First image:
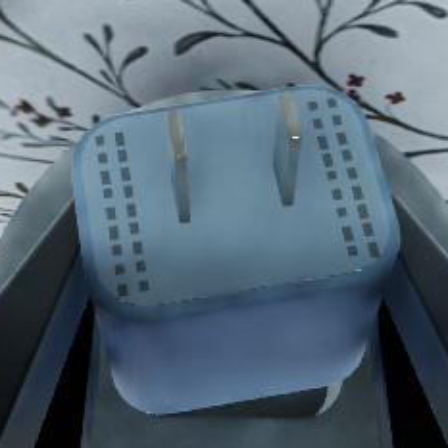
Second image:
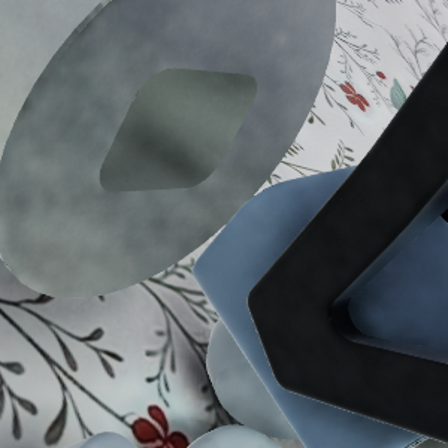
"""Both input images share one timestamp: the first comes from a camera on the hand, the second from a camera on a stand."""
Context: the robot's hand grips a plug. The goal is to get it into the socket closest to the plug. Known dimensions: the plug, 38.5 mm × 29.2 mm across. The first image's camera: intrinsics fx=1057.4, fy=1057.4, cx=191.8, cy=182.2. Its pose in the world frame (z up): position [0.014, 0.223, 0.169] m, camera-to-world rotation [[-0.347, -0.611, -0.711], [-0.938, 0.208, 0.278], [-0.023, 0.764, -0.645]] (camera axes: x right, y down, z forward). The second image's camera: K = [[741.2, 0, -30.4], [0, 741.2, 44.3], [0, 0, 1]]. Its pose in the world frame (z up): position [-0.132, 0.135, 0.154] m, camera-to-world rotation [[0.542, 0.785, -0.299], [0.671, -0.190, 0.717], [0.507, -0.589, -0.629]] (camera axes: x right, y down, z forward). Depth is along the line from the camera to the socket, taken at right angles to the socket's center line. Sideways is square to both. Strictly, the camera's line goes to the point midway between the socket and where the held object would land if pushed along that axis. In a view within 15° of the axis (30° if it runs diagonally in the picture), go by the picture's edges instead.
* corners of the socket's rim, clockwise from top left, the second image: [149, 65], [267, 76], [207, 186], [88, 193]
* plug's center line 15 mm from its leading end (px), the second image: [343, 285]
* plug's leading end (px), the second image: [287, 214]
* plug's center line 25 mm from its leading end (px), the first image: [231, 242]
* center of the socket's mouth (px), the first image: [231, 332]
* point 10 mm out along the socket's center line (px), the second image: [215, 160]
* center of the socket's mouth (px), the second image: [181, 132]
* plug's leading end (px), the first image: [229, 312]
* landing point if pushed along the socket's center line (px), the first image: [229, 333]
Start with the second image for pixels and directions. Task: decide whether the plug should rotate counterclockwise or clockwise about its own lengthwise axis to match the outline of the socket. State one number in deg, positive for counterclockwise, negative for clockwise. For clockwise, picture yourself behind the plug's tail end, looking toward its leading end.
-11.1
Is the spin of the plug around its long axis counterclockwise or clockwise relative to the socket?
counterclockwise
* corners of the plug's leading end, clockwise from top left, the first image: [95, 249], [328, 210], [374, 380], [120, 425]
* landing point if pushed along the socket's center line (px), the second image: [183, 131]
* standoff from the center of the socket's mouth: 27.7 mm
